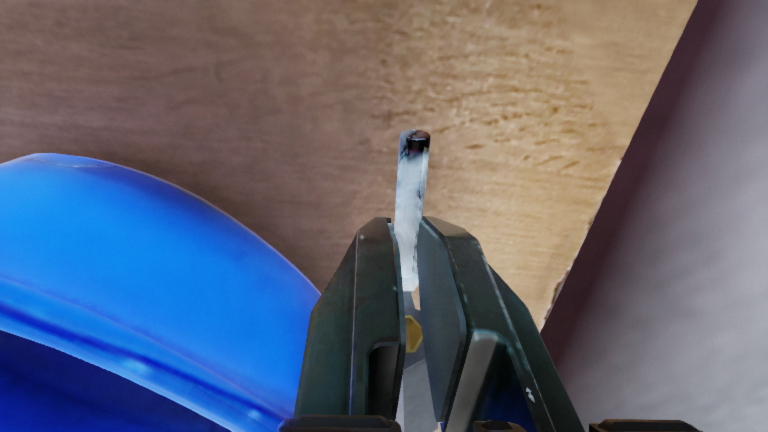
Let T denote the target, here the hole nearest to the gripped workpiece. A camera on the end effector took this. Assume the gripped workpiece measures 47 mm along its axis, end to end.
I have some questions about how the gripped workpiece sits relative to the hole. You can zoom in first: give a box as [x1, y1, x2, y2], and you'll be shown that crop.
[280, 100, 560, 380]
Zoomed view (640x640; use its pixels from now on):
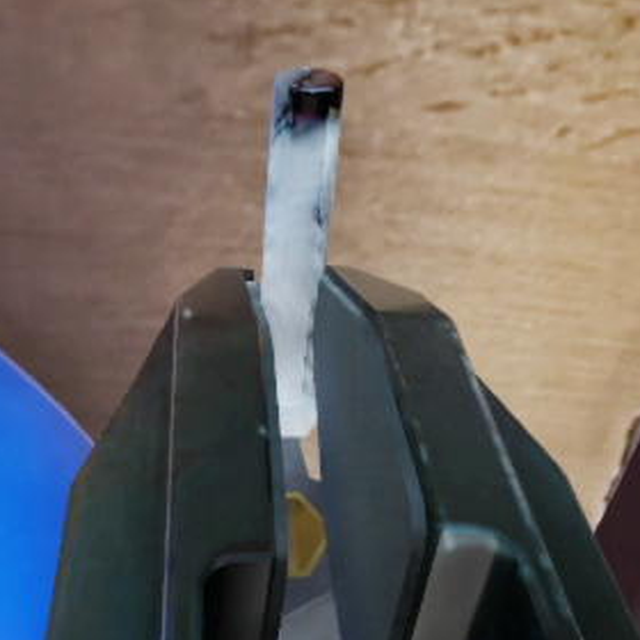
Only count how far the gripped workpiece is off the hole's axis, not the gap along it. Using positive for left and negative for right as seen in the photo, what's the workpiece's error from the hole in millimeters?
-1.6 mm
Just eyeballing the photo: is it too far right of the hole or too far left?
It's too far right.
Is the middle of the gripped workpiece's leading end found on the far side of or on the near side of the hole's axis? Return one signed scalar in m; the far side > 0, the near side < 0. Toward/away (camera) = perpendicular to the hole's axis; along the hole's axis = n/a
+0.0004
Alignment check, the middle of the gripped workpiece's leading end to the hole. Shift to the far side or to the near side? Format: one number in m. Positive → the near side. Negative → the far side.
+0.0004
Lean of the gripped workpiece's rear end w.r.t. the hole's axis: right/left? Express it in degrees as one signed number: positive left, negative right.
-5
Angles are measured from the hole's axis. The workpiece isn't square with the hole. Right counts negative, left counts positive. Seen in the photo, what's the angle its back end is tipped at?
-5°
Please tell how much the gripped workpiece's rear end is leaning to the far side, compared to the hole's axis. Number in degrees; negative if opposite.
-1
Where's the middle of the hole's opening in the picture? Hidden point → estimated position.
x=273, y=533
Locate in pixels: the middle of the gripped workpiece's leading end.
x=282, y=412
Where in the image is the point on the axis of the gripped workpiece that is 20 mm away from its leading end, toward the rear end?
x=292, y=287
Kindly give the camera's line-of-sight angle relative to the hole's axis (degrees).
42°
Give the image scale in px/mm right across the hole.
6.8
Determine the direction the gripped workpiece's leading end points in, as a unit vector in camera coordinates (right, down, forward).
[-0.04, 0.85, 0.53]
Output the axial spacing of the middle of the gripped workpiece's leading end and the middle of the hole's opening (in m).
0.0225 m
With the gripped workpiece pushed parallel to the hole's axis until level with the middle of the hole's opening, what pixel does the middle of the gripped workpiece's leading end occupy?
x=284, y=531
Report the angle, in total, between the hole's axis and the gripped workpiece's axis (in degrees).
5°
